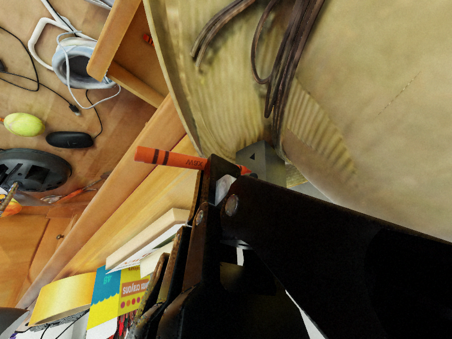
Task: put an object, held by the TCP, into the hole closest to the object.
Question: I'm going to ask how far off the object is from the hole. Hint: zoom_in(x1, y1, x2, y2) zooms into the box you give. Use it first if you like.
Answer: zoom_in(210, 130, 310, 230)
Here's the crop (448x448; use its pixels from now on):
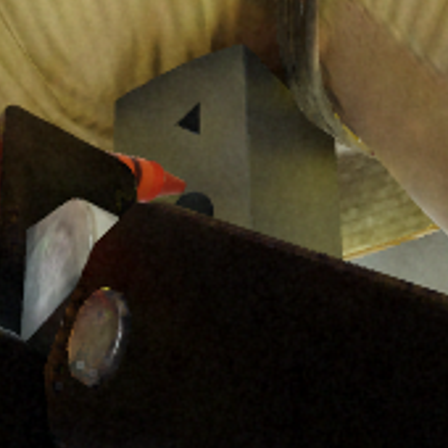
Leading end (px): [181, 187]
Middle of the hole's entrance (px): [192, 212]
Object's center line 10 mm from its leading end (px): [146, 181]
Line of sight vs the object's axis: 38°
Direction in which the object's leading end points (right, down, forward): [0.74, 0.11, 0.67]
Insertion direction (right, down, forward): [0.75, 0.17, 0.64]
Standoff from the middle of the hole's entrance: 7.8 mm
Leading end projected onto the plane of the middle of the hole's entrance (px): [207, 193]

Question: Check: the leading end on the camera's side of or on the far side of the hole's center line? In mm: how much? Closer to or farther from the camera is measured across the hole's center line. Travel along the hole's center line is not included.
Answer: Camera's side, 2.5 mm

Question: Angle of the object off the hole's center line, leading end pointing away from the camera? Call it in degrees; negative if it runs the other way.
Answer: 2
